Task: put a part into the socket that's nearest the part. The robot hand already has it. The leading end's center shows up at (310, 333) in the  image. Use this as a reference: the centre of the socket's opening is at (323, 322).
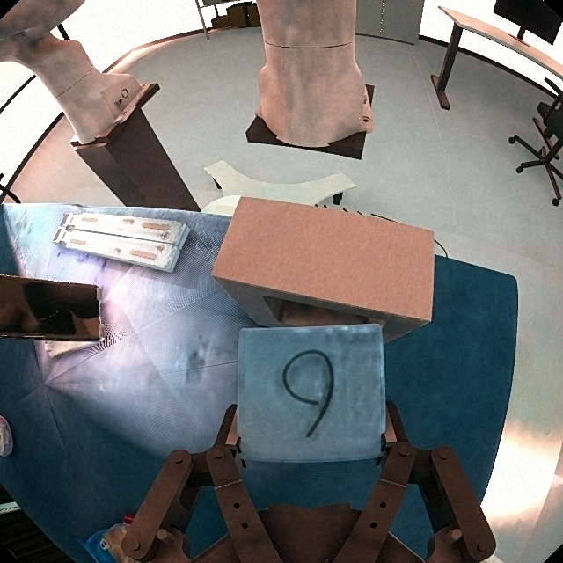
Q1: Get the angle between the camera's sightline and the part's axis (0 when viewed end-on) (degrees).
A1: 85 deg
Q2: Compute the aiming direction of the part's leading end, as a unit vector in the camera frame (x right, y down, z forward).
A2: [-0.01, -0.96, 0.29]
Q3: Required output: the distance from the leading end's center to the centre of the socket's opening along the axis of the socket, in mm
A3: 11.9 mm
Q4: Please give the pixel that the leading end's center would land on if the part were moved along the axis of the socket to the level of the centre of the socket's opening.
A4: (315, 314)
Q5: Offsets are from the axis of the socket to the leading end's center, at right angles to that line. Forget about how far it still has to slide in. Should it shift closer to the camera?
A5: No
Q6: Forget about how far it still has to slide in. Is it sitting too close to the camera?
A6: Yes
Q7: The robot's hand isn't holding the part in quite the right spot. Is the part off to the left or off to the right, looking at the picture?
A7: It's off to the left.
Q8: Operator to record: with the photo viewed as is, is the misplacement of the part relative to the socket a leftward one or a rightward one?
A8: Leftward
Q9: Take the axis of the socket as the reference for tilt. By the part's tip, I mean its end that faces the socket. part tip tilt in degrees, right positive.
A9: -15
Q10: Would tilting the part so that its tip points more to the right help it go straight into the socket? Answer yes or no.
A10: yes
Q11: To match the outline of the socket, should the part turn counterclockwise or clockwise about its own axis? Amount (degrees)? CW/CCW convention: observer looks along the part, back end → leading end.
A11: 0 deg
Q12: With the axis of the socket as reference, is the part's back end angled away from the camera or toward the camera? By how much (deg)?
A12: away, 4 deg
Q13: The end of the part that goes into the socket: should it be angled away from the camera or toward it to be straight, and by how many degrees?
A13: Away from the camera, 4°
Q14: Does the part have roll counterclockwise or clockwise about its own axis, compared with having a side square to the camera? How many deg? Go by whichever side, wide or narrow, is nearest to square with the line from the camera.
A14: 0 deg
